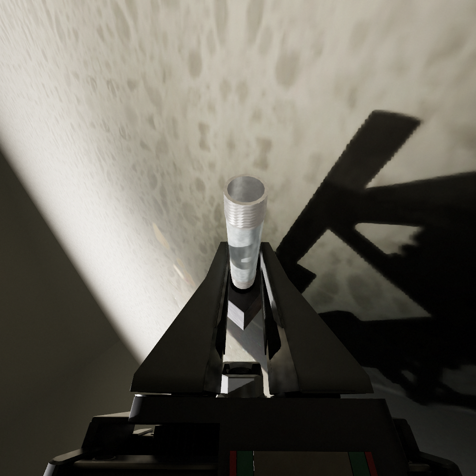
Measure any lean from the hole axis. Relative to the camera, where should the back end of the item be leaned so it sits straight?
Away from the camera
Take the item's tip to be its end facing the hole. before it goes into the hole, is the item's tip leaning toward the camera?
no
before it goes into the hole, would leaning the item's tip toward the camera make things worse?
no
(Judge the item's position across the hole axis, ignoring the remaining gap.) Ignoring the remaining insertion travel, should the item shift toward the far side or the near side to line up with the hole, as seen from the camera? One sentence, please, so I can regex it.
It should shift toward the near side.
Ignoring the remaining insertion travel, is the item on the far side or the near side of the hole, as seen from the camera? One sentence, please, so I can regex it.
It is on the far side.
